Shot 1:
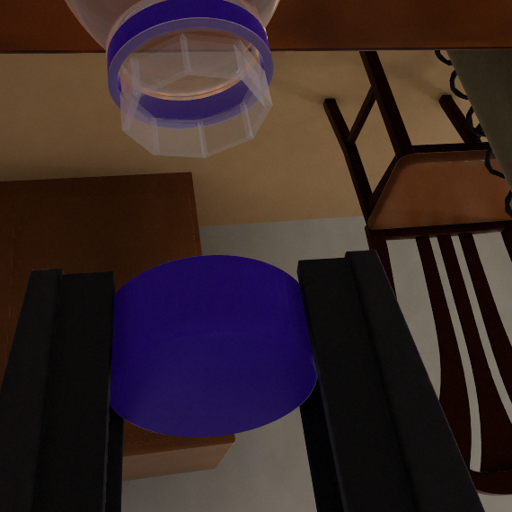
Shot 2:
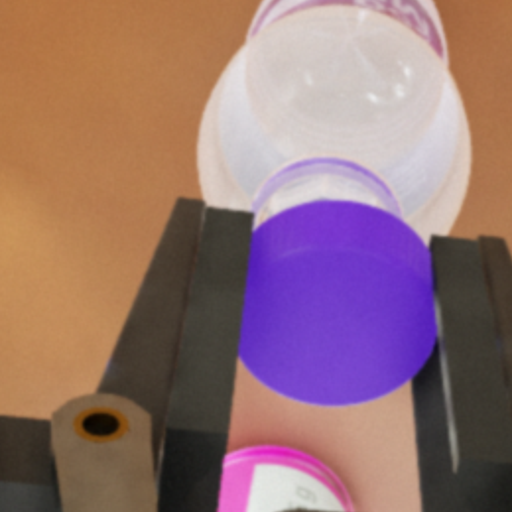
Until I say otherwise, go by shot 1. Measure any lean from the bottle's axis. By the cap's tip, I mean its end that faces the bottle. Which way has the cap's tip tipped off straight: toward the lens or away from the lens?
Away from the lens, by 15°.
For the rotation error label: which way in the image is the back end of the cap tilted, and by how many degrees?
Left, 2°
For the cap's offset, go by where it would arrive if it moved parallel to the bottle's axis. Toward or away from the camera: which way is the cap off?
Away from the camera
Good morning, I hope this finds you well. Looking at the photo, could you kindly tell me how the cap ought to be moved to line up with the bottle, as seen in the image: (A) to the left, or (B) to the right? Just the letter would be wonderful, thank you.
B
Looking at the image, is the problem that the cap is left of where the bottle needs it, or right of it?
It's left of it.
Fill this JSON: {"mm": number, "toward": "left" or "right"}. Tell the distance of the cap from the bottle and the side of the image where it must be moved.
{"mm": 3, "toward": "right"}
